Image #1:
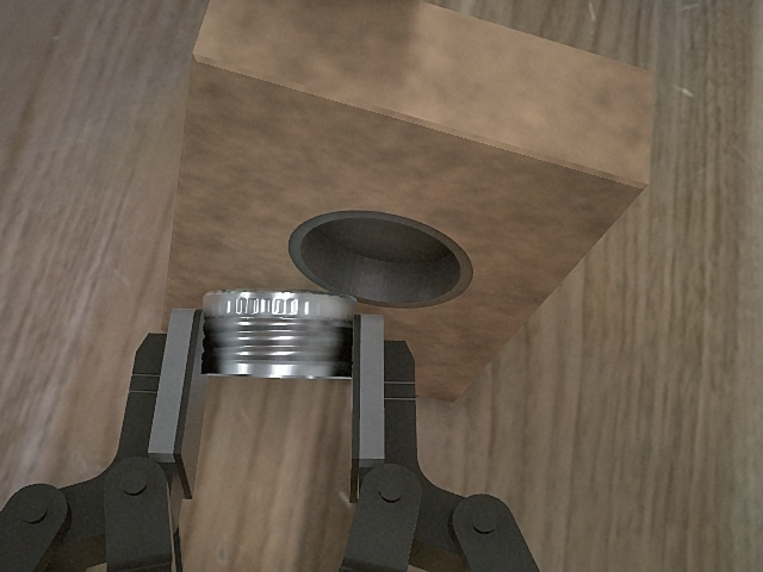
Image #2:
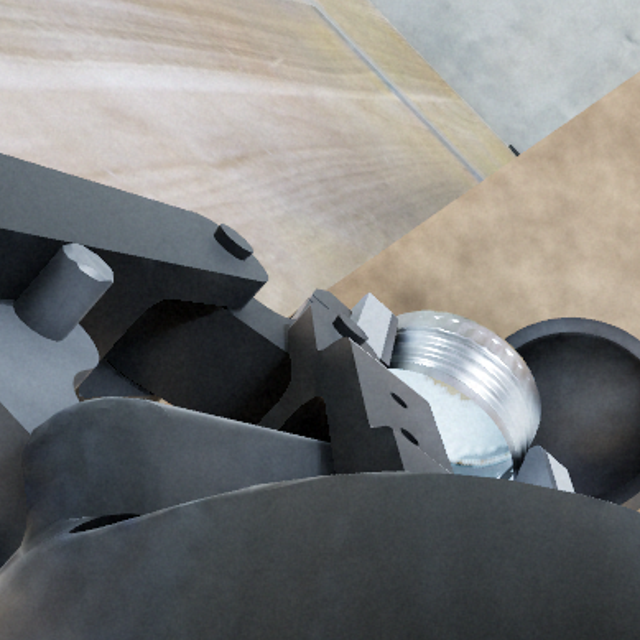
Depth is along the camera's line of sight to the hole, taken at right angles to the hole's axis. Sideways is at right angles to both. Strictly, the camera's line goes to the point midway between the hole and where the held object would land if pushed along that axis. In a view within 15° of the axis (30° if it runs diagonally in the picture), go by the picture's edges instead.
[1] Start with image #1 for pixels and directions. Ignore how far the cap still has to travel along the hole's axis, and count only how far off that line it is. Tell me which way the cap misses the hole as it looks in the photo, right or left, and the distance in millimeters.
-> Left, 20.4 millimeters
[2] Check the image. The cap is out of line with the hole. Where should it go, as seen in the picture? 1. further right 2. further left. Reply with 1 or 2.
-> 1
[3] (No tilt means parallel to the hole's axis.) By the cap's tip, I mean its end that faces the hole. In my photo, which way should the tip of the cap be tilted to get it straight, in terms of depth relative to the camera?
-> Away from the camera
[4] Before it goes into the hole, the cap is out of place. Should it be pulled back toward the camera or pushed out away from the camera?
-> Pulled back
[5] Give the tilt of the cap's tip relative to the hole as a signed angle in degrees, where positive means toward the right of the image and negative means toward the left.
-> -10°
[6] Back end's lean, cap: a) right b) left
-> a
